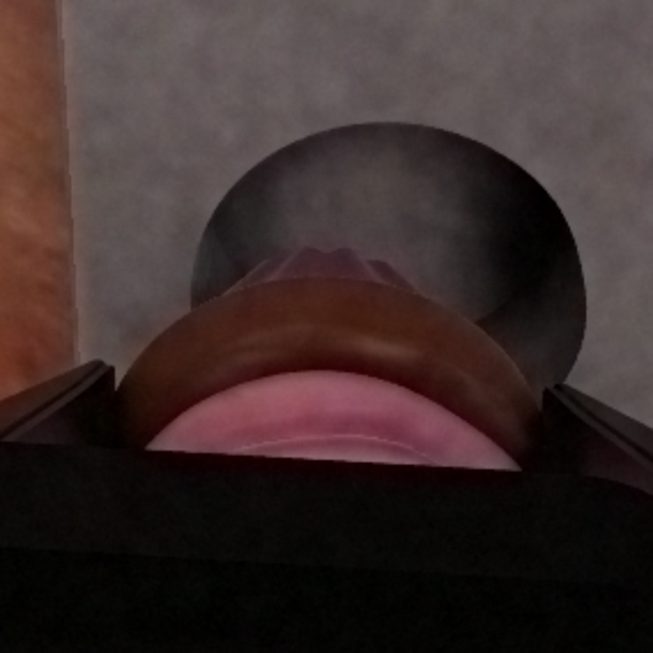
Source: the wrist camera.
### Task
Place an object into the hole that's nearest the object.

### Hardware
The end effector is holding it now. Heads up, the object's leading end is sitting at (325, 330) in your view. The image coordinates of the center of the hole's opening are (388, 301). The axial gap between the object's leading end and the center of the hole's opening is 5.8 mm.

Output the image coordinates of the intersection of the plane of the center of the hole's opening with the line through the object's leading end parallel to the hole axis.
(326, 298)
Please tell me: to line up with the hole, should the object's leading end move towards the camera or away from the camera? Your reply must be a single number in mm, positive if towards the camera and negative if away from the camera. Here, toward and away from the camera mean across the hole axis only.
-0.3
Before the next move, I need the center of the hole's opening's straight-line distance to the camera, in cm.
18.4 cm
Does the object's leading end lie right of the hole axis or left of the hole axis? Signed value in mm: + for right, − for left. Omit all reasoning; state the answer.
-8.4
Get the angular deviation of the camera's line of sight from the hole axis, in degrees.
40
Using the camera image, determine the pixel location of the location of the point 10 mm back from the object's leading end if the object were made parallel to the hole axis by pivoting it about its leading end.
(324, 390)
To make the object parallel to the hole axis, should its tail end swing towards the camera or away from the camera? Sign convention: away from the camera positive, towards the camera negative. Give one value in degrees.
-1
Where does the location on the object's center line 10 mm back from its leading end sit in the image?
(325, 391)
